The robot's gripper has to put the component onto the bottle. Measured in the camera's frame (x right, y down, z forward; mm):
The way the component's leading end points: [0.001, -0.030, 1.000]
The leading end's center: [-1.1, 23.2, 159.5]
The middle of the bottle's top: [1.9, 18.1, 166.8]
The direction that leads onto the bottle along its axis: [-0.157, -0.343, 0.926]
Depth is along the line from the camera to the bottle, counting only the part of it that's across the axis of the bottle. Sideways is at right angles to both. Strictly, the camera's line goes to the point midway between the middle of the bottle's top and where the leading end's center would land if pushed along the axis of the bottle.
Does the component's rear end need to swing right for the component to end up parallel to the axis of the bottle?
yes
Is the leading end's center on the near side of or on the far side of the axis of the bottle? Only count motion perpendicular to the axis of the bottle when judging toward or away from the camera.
far side
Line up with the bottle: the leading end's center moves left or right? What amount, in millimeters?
5 mm right
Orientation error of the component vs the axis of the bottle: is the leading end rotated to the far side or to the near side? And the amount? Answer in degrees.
20 deg to the far side
